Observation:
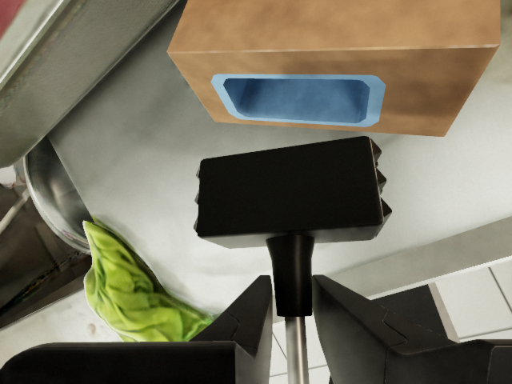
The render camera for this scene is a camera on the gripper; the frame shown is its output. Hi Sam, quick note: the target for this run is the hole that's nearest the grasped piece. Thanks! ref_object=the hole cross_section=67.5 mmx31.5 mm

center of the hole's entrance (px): (293, 101)
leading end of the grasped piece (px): (285, 162)
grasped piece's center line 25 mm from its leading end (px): (289, 226)
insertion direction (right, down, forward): [0.24, -0.93, 0.29]
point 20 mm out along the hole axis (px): (285, 137)
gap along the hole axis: 39.6 mm
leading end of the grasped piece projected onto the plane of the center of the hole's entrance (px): (304, 80)
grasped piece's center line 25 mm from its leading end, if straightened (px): (271, 224)
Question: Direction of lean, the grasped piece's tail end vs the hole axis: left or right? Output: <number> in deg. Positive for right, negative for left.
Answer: 15
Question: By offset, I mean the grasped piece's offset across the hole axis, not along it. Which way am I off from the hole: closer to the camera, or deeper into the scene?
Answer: Closer to the camera.
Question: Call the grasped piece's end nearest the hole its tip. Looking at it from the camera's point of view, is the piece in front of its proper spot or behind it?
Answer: front
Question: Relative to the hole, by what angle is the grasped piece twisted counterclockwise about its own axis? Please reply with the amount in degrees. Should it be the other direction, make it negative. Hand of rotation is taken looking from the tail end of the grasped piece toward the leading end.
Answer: 0
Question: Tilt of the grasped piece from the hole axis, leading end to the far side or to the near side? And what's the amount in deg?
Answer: 2° to the far side
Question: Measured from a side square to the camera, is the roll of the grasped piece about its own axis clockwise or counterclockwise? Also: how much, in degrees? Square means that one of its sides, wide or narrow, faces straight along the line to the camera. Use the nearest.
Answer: 9° counterclockwise
